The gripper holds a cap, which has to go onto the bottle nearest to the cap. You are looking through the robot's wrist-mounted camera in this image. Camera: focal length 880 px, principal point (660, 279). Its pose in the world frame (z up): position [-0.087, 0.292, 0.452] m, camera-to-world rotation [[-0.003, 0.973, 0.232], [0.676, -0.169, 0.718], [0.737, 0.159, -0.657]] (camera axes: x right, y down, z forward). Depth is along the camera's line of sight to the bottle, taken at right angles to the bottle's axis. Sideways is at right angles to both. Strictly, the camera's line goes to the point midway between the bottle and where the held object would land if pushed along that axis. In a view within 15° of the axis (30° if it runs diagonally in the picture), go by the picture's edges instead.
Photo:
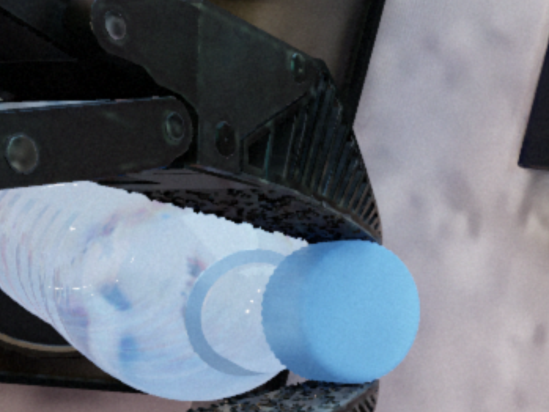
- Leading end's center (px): (326, 311)
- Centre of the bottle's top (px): (273, 321)
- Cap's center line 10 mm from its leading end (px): (354, 311)
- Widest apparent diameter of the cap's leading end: 138 px
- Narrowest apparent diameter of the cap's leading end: 122 px
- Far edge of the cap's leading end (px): (380, 334)
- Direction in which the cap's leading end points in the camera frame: [-0.82, 0.02, 0.57]
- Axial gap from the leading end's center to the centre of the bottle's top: 25.5 mm
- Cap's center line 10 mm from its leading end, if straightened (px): (349, 320)
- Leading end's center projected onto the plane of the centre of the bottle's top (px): (273, 292)
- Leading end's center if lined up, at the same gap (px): (325, 343)
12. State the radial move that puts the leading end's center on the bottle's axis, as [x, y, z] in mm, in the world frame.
[7.0, -0.9, 0.0]
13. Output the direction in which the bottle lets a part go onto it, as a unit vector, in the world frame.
[0.00, 0.00, -1.00]
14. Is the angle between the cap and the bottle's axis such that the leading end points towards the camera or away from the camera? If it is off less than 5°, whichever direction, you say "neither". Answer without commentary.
neither
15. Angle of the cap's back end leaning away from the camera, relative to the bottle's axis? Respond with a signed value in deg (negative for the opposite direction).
2
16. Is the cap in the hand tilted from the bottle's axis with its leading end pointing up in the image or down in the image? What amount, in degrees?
Down, 12°
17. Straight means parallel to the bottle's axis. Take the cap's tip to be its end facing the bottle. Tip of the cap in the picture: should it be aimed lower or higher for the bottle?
higher
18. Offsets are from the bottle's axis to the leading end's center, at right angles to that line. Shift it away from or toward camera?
Away
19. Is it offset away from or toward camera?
Toward
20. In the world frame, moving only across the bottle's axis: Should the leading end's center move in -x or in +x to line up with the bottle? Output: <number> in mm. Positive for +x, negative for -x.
7.0
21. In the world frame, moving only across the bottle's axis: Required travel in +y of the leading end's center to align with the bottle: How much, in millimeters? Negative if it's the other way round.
-0.9
